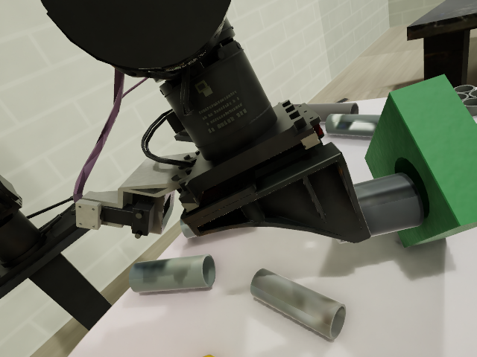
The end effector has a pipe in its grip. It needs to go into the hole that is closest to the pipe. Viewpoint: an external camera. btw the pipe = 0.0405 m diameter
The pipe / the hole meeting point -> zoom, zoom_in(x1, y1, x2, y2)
zoom_in(310, 120, 450, 260)
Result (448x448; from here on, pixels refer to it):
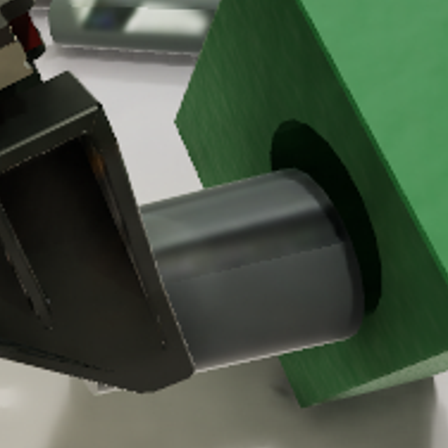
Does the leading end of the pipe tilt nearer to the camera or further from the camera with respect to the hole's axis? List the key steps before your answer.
If it were straight, the pipe would be seen about 71° from end-on
It's seen about 69° from end-on
Its tail end leans 71 - 69 = 2° nearer to the camera, so its leading end points further from the camera
So: further
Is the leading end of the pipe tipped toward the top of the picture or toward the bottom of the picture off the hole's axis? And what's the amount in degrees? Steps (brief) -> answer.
Leading end at (314, 252)
30 mm back along its center line: (182, 283)
If it were straight, that would be at (182, 288)
The difference has a component of 4.7 px toward the top of the picture
At about 4.33 px/mm, that's 4.7 / 4.33 = 1.1 mm
Its tail end leans asin(1.1 / 30) = 2° that way, so its leading end points toward the bottom of the picture
So: down, 2 degrees
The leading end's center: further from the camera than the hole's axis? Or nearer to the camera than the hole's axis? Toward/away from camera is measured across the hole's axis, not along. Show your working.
Leading end at (314, 252), hole at (321, 218)
Gap along the axis ≈ 1.6 mm
Pushed straight in, it lands at (321, 250)
Its miss has a component of 11.9 px further from the camera
Scale that way ≈ 1.7 px/mm
Offset = 11.9 / 1.7 = 7.0 mm
So: further
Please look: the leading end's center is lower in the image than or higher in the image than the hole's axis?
lower
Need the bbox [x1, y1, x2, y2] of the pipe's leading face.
[271, 168, 364, 337]
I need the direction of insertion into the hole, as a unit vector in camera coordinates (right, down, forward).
[0.94, -0.29, -0.15]
